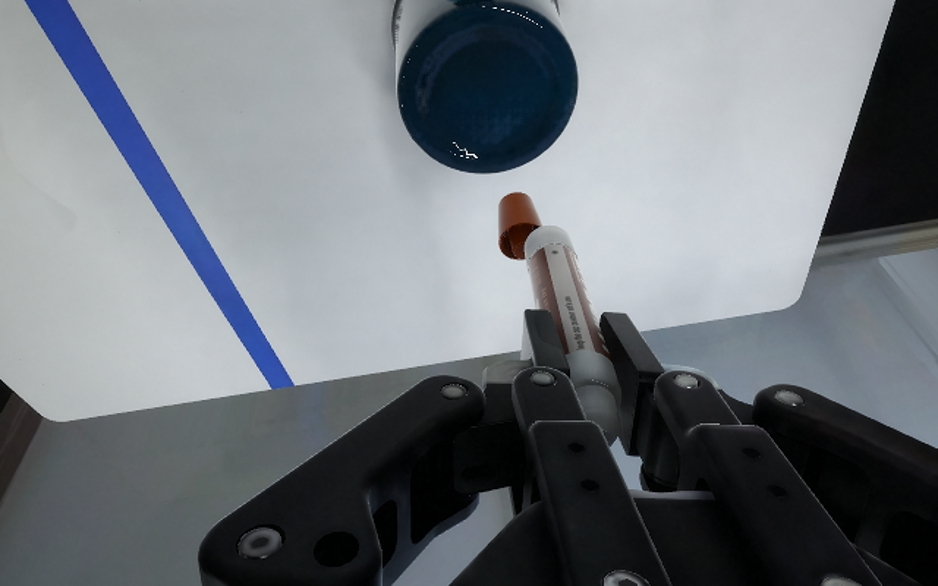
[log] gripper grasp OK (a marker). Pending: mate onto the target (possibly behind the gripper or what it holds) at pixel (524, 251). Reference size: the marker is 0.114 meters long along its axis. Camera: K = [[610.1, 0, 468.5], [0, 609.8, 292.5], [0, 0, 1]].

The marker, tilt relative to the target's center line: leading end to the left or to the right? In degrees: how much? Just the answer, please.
0.3 deg right

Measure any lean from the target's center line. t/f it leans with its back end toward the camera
true

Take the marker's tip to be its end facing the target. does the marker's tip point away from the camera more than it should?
yes

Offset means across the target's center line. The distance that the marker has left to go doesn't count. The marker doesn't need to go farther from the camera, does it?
Yes, it does.

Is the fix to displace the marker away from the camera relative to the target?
Yes
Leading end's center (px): (548, 247)
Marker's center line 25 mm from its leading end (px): (556, 278)
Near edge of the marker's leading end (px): (543, 225)
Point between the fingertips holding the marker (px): (571, 345)
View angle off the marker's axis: 25.3 deg
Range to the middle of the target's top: 23.2 cm
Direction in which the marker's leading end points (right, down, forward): [0.01, -0.48, 0.88]
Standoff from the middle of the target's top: 2.4 mm
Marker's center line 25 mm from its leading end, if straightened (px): (559, 293)
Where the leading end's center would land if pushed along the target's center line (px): (547, 243)
